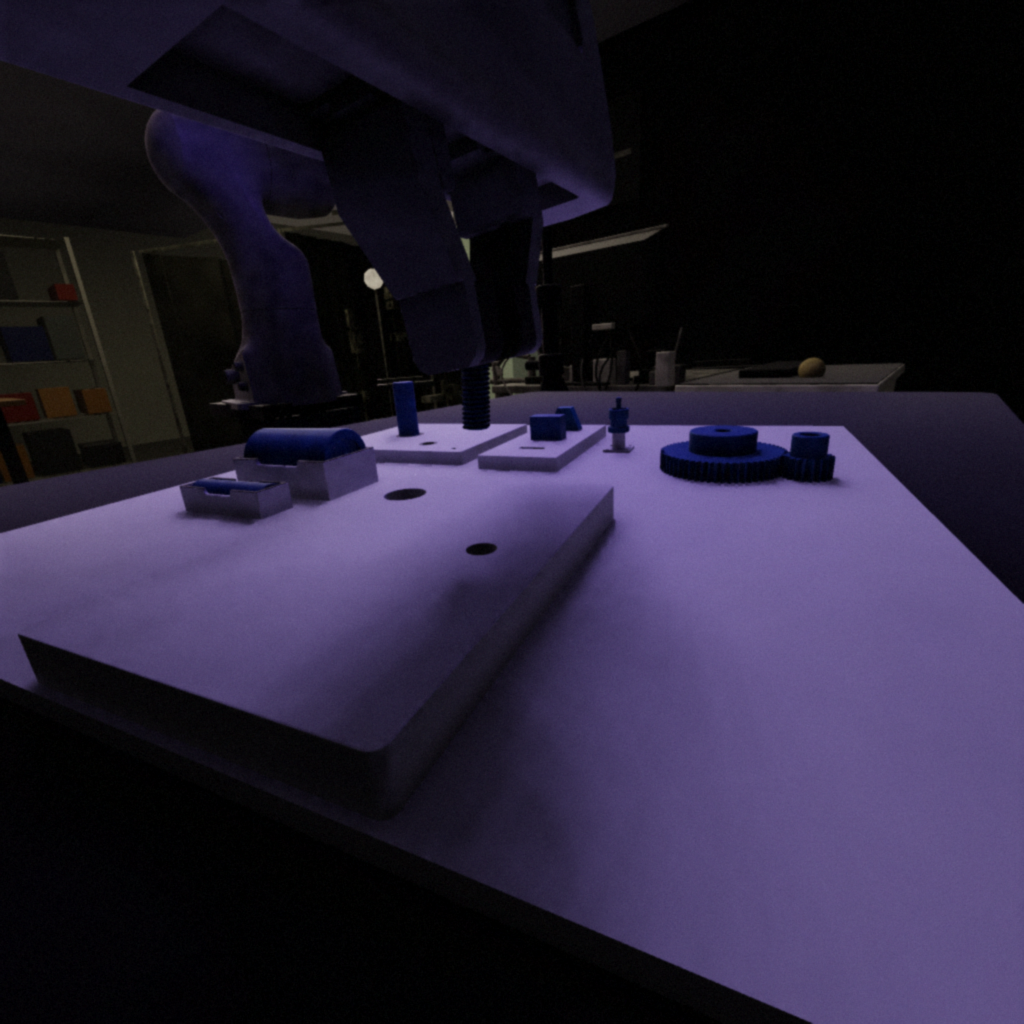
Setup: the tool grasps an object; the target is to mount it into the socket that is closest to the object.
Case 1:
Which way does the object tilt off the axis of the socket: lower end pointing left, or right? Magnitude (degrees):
left, 3.7 degrees
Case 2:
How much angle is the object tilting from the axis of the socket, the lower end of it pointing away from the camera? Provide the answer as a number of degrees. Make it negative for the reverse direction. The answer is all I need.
+3.8
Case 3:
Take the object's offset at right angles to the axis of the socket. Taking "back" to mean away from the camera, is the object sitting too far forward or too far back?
too far back
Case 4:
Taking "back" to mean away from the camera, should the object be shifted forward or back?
forward
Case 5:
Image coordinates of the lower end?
[476, 427]
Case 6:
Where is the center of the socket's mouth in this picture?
[481, 548]
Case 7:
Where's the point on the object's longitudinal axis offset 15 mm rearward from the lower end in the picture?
[475, 372]
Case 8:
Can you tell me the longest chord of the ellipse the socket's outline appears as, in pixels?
31 px
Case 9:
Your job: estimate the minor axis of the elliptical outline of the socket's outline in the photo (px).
11 px
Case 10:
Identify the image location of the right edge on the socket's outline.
[496, 547]
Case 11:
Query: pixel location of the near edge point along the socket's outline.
[481, 554]
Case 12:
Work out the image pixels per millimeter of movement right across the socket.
3.4
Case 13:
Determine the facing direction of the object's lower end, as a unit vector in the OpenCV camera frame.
[-0.01, 0.93, 0.37]
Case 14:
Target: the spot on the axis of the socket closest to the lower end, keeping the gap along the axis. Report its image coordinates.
[471, 431]
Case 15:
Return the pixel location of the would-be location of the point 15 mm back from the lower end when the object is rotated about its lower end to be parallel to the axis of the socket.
[471, 372]
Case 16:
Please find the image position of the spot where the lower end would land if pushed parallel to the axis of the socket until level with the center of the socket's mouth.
[485, 539]
